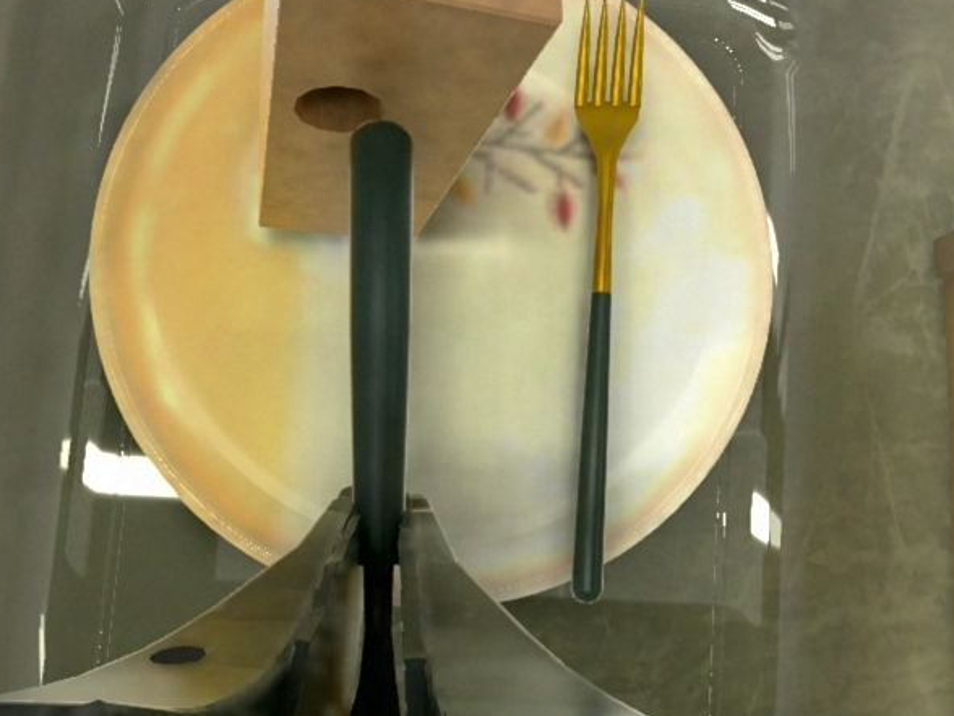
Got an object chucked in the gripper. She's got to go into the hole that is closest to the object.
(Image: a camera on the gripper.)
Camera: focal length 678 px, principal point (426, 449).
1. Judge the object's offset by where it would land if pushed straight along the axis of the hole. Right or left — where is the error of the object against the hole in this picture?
Right
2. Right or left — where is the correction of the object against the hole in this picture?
Left
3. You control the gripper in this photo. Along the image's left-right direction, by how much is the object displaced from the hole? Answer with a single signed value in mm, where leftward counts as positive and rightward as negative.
-9 mm
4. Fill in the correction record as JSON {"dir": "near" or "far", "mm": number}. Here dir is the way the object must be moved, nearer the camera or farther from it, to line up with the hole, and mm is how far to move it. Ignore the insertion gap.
{"dir": "far", "mm": 2}
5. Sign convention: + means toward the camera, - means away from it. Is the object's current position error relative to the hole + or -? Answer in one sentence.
The error is +.
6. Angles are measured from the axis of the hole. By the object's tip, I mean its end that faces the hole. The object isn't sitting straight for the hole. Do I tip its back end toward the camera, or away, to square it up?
Away
